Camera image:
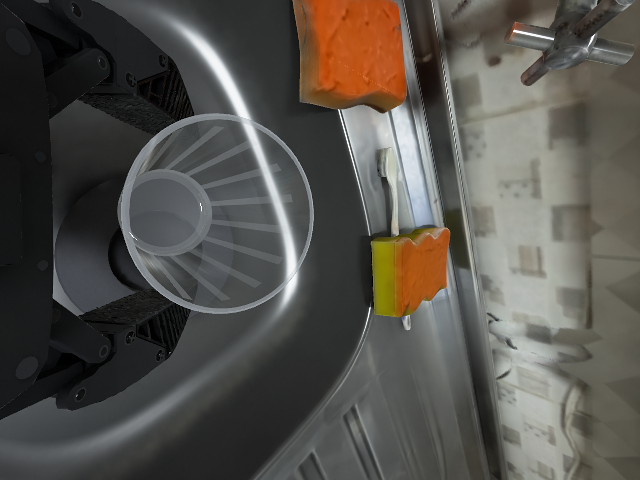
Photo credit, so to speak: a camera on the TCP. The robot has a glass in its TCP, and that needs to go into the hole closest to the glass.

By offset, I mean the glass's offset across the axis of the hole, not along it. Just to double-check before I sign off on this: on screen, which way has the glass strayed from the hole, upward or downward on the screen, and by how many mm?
Upward, 31.1 mm
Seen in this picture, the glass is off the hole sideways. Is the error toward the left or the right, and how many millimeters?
Toward the right, 5.1 mm
